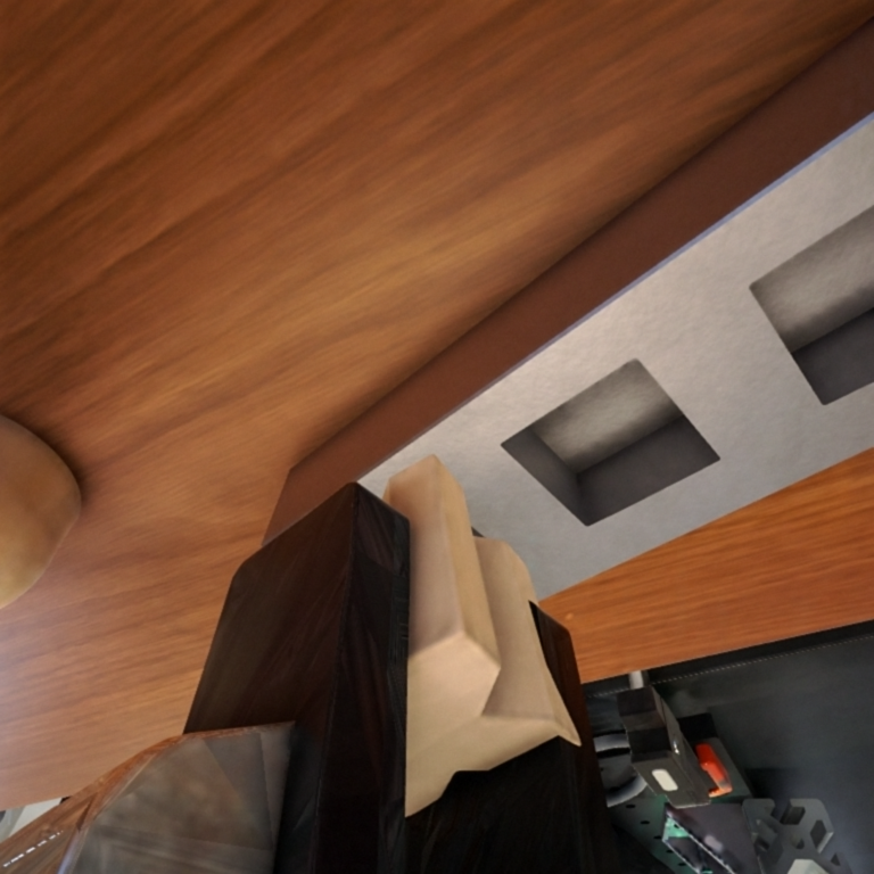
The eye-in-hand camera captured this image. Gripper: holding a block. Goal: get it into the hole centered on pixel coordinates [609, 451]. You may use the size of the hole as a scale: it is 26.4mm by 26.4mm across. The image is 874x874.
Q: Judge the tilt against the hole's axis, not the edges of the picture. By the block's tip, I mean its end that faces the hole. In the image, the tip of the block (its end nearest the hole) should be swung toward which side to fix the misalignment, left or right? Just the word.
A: right

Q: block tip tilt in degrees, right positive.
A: -9

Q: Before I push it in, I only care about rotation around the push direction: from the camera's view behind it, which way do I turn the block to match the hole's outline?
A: Counterclockwise

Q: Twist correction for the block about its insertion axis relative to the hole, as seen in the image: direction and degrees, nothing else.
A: counterclockwise 11°

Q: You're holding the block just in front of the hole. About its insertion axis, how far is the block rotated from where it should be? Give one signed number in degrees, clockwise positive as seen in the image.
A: +11°

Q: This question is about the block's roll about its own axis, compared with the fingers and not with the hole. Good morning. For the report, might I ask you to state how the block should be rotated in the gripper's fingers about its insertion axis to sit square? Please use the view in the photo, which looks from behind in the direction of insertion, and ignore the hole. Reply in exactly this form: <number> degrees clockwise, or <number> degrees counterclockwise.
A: 11 degrees counterclockwise

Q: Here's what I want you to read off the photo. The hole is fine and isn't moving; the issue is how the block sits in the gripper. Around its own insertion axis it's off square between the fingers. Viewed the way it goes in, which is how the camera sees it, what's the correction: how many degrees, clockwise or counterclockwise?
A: 11 degrees counterclockwise

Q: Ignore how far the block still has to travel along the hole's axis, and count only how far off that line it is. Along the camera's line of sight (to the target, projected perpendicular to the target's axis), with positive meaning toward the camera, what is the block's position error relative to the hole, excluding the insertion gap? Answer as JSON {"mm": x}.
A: {"mm": 8}

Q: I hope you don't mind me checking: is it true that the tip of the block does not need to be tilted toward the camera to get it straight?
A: No

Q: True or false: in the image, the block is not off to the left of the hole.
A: False
